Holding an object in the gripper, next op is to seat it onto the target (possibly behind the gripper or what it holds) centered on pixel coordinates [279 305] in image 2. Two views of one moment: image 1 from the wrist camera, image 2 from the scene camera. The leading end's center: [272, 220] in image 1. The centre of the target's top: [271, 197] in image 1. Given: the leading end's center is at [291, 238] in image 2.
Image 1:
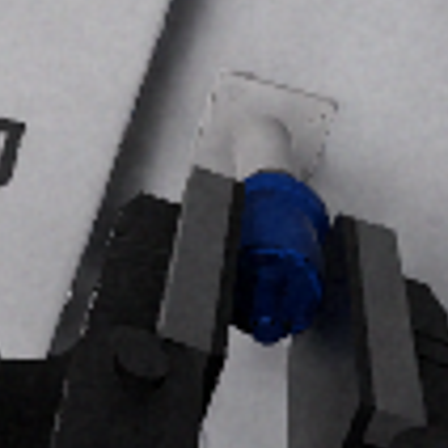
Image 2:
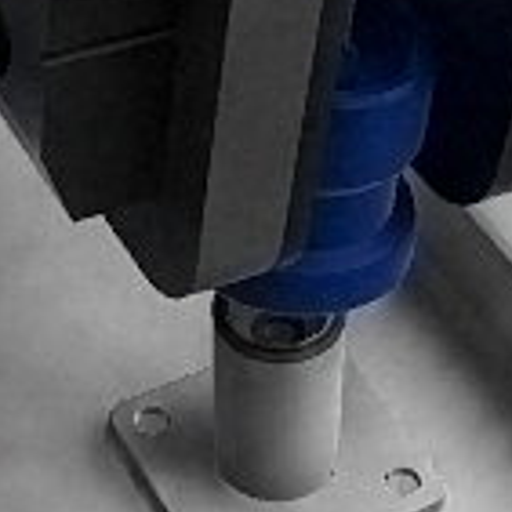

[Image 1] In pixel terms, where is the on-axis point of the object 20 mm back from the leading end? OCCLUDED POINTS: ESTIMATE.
[266, 321]
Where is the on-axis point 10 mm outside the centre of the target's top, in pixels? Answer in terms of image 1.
[278, 241]
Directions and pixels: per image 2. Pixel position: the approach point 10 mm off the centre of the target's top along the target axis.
[282, 191]
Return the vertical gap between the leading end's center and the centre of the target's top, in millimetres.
6.1 mm
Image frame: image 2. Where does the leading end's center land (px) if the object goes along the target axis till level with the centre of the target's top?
[288, 306]
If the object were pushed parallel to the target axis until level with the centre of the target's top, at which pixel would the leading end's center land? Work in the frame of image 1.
[268, 194]
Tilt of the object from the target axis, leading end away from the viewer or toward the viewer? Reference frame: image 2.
toward
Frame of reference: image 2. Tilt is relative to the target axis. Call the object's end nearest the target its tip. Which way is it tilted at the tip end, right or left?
left
